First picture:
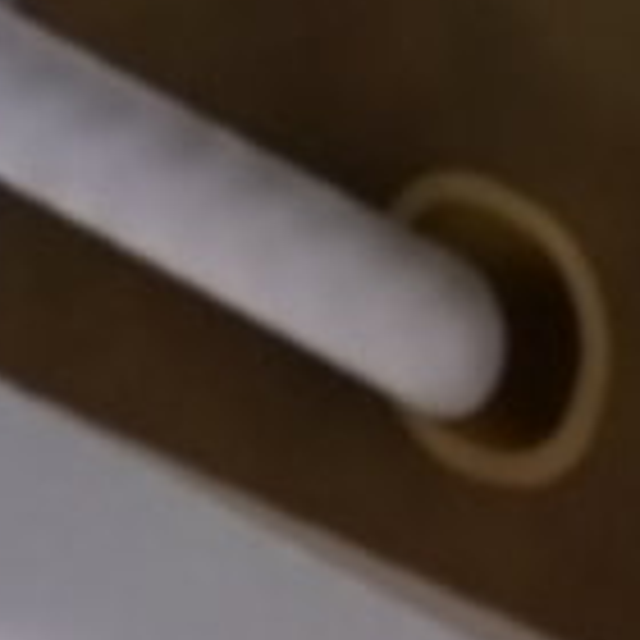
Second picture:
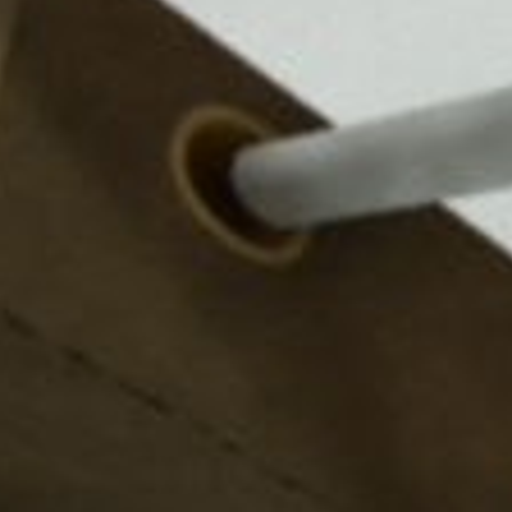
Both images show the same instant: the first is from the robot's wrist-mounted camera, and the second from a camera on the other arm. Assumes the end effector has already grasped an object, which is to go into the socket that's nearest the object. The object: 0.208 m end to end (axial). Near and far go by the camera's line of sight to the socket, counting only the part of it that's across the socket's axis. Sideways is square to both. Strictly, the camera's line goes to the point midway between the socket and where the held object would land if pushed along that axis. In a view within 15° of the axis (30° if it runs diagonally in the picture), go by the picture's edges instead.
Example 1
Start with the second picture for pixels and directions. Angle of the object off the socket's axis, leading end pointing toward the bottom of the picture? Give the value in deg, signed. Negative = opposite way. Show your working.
Leading end at (271, 187)
20 mm back along its center line: (412, 156)
If it were straight, that would be at (410, 156)
The difference has a component of 1.2 px toward the bottom of the picture
At about 12.72 px/mm, that's 1.2 / 12.72 = 0.1 mm
Its rear end leans asin(0.1 / 20) = 0° that way
=> 0

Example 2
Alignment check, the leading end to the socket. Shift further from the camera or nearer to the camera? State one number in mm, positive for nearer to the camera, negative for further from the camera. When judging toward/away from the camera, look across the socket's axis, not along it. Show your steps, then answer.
The second picture: leading end at (271, 187), socket at (245, 185)
The first picture: leading end at (439, 332), socket at (481, 322)
Let g be the gap along the axis, d the offset away from the second picture's camera, and s the offset downward in the second picture
s ≈ 0.6 mm
In the second picture it looks 2.0 mm out along the axis: 0.63 g + 0.78 d = 2.0
In the first picture it looks 1.5 mm across the axis (down is positive): 0.84 d - 0.54 s = 1.5
Solving: g = 0.5 mm, d = 2.2 mm
=> +2.2
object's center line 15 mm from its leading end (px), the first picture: (201, 203)
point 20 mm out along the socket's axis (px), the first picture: (163, 147)
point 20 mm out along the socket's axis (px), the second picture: (385, 153)
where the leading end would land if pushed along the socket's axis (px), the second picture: (268, 188)
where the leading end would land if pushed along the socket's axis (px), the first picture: (446, 336)

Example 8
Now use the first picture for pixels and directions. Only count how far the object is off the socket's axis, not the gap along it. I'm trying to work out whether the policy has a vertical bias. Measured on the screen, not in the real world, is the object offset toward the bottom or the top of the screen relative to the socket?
Bottom

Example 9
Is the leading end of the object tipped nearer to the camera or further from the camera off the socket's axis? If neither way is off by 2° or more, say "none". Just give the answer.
none
